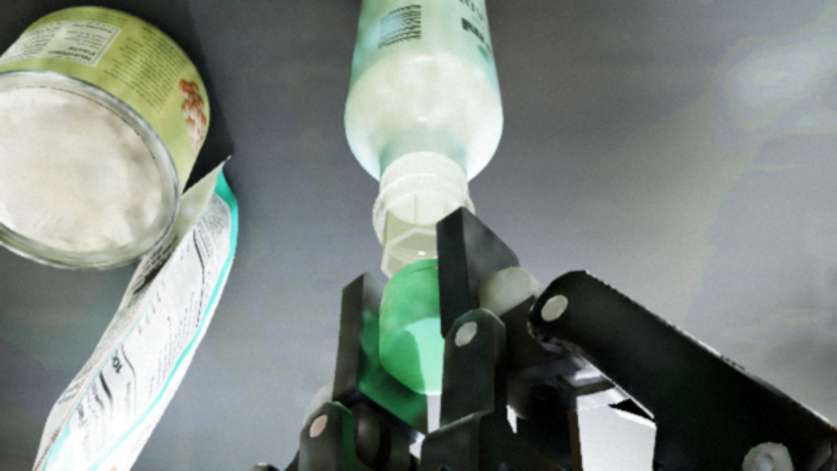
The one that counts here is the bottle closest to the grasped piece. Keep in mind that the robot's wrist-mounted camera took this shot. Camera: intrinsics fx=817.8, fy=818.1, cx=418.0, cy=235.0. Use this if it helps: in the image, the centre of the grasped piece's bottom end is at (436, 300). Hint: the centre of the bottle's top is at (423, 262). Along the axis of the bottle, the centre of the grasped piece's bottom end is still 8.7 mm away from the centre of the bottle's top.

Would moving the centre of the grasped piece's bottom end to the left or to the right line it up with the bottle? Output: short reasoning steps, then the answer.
Leading end at (436, 300), bottle at (423, 262)
Gap along the axis ≈ 8.7 mm
Pushed straight on, it lands at (436, 276)
Its miss has a component of 11.9 px to the right
Scale that way ≈ 4.2 px/mm
Offset = 11.9 / 4.2 = 2.8 mm
Answer: Left
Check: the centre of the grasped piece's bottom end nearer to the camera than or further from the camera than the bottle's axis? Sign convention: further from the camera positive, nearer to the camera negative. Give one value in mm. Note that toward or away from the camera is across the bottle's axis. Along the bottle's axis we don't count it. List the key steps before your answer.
Leading end at (436, 300), bottle at (423, 262)
Gap along the axis ≈ 8.7 mm
Pushed straight on, it lands at (436, 276)
Its miss has a component of 14.1 px further from the camera
Scale that way ≈ 3.25 px/mm
Offset = 14.1 / 3.25 = 4.3 mm
Answer: 4.3
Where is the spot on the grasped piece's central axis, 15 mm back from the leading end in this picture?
(437, 346)
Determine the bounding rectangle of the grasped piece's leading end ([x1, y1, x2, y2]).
[382, 258, 490, 339]
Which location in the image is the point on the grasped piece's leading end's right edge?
(490, 299)
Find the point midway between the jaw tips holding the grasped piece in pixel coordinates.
(429, 269)
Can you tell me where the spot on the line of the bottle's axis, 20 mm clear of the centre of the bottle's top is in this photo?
(424, 320)
